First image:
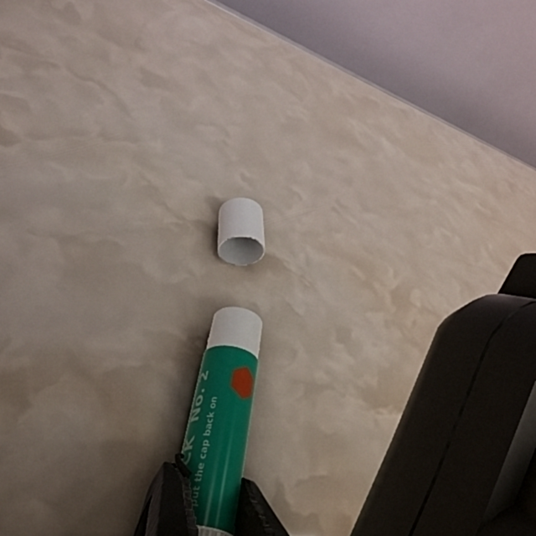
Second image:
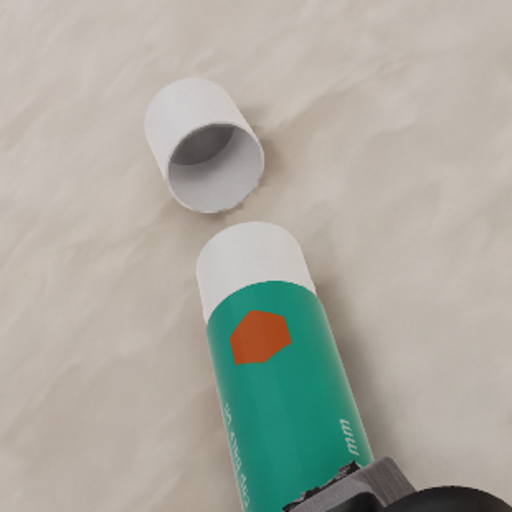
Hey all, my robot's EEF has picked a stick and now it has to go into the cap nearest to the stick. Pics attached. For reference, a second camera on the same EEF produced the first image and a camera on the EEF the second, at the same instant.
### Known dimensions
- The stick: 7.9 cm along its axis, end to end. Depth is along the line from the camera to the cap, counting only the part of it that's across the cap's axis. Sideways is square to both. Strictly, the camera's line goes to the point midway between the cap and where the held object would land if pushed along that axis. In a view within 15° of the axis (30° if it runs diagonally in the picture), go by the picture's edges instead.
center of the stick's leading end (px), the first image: [238, 320]
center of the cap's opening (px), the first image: [241, 251]
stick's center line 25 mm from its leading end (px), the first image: [226, 383]
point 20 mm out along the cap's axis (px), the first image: [241, 291]
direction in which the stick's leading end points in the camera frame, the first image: [0.11, -0.77, 0.63]
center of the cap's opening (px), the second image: [215, 167]
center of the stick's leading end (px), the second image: [248, 263]
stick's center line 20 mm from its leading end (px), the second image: [270, 344]
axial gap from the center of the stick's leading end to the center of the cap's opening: 34.4 mm
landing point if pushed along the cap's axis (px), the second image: [200, 171]
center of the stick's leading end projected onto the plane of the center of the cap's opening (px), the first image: [237, 247]

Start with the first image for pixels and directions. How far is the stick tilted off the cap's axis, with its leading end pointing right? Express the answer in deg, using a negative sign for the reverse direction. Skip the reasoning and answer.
9.2

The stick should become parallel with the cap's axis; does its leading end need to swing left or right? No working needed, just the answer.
left

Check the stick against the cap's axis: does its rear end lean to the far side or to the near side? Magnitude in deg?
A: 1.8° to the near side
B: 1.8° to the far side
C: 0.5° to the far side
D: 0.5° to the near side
A

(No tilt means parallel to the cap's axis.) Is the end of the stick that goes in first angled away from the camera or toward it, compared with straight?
away

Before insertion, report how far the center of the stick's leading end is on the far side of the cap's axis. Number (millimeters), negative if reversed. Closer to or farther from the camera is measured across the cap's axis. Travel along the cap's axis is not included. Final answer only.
-2.5

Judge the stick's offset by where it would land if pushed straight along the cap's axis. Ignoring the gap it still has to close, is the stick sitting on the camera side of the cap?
Yes

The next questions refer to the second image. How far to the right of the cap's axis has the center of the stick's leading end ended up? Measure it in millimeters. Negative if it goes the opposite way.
-2.8

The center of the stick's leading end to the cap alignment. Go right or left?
right

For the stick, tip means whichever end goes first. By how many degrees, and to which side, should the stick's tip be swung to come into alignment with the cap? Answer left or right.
8.1 degrees, left

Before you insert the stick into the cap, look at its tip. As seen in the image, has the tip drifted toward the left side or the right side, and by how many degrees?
The right side, 8.1 degrees
